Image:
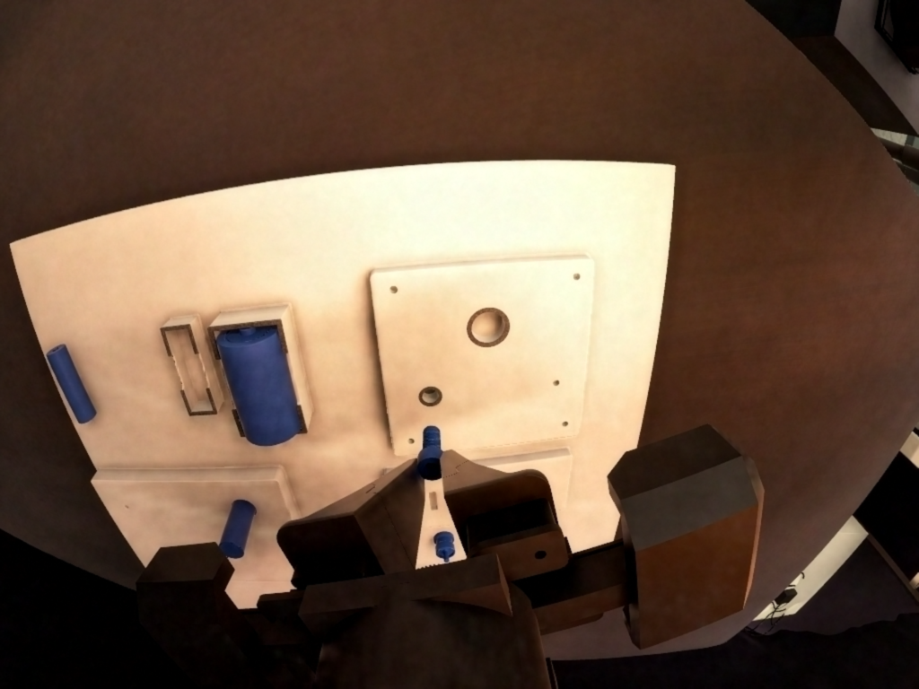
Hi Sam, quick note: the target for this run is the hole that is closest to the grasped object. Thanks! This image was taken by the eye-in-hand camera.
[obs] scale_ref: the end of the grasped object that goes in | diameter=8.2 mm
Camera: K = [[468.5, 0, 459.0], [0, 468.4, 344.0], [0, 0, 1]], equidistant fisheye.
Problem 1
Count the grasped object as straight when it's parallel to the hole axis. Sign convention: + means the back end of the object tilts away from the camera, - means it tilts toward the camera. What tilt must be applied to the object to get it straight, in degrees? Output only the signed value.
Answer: +3
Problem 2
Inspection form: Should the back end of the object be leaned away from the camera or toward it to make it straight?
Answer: The back end should be leaned 3° away from the camera.
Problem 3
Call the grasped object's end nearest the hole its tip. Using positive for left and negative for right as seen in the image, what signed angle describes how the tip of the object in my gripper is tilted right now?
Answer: -4°
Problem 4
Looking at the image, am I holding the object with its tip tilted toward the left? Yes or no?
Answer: No
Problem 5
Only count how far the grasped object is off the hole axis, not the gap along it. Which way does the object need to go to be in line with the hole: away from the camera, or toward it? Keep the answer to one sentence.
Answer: It needs to go away from the camera.
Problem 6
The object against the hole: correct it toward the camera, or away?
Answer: away
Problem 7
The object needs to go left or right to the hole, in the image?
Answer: Right
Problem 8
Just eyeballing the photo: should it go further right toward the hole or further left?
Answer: It should go further right.
